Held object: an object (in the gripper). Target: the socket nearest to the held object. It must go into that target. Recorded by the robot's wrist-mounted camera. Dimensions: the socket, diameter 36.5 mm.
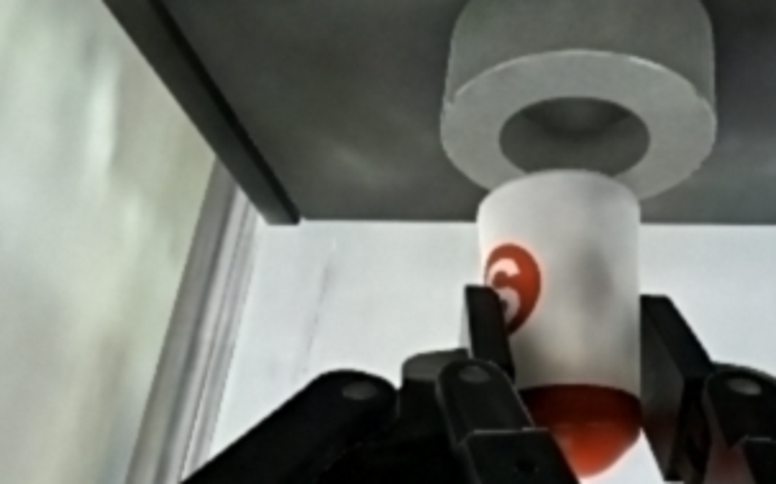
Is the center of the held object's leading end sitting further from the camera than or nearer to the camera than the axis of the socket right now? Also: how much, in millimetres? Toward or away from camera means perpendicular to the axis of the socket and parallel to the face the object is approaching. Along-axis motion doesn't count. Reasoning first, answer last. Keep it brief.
Leading end at (556, 208), socket at (573, 143)
Gap along the axis ≈ 23.7 mm
Pushed straight in, it lands at (561, 122)
Its miss has a component of 20.4 px nearer to the camera
Scale that way ≈ 2.43 px/mm
Offset = 20.4 / 2.43 = 8.4 mm
Final answer: Nearer, 8.4 mm
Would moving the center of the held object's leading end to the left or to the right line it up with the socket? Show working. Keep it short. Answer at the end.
Leading end at (556, 208), socket at (573, 143)
Gap along the axis ≈ 23.7 mm
Pushed straight in, it lands at (561, 122)
Its miss has a component of 12.4 px to the left
Scale that way ≈ 4.19 px/mm
Offset = 12.4 / 4.19 = 3.0 mm
Final answer: Right
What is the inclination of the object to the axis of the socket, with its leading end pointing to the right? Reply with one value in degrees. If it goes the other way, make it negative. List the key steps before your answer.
Leading end at (556, 208)
50 mm back along its center line: (567, 426)
If it were straight, that would be at (544, 426)
The difference has a component of 23.4 px to the right
At about 5.11 px/mm, that's 23.4 / 5.11 = 4.6 mm
Its tail end leans asin(4.6 / 50) = 5° that way, so its leading end points to the left
Final answer: -5
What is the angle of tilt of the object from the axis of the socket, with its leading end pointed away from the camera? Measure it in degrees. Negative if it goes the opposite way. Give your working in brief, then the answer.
If it were straight, the object would be seen about 60° from end-on
It's seen about 60° from end-on
Its tail end leans 60 - 60 = 0°
Final answer: 0
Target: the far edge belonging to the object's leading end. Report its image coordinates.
(555, 245)
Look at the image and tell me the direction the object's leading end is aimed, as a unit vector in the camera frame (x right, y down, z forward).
[0.03, -0.90, 0.43]
